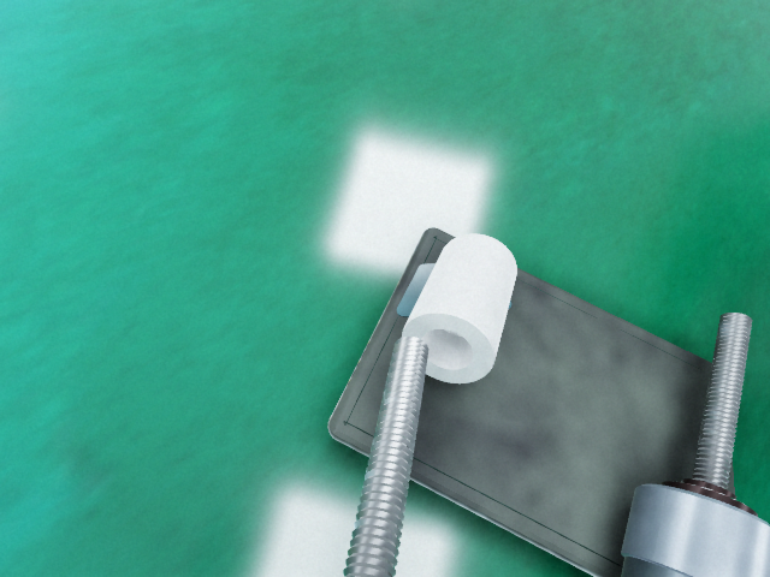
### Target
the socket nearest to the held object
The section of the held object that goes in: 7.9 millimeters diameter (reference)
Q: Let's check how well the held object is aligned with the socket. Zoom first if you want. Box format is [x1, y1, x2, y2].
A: [290, 270, 520, 500]
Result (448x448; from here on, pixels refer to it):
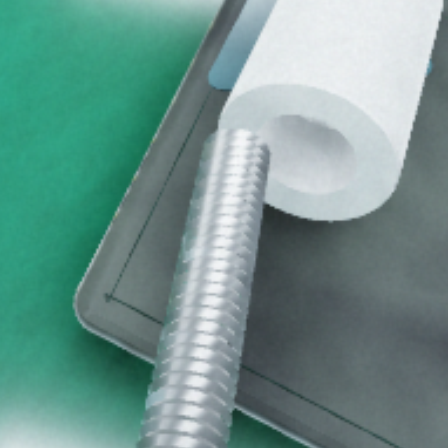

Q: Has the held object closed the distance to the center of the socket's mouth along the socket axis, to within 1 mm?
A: No

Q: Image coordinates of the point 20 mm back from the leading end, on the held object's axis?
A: (209, 297)

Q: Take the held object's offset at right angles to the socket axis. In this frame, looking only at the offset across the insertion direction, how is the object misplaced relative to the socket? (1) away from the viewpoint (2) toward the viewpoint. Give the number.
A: 2

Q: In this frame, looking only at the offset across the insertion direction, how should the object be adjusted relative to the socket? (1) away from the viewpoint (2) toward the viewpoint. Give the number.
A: 1

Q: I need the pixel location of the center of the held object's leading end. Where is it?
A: (236, 153)

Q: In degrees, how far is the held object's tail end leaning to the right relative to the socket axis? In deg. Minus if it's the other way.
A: 10

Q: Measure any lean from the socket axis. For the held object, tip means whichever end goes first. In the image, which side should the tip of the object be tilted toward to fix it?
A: Right

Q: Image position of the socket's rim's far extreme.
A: (290, 188)

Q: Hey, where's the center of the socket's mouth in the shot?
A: (304, 155)

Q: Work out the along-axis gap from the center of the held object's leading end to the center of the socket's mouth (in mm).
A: 8.7

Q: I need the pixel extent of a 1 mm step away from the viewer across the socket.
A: 5.5

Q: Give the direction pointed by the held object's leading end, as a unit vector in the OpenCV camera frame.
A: [0.18, -0.63, 0.75]
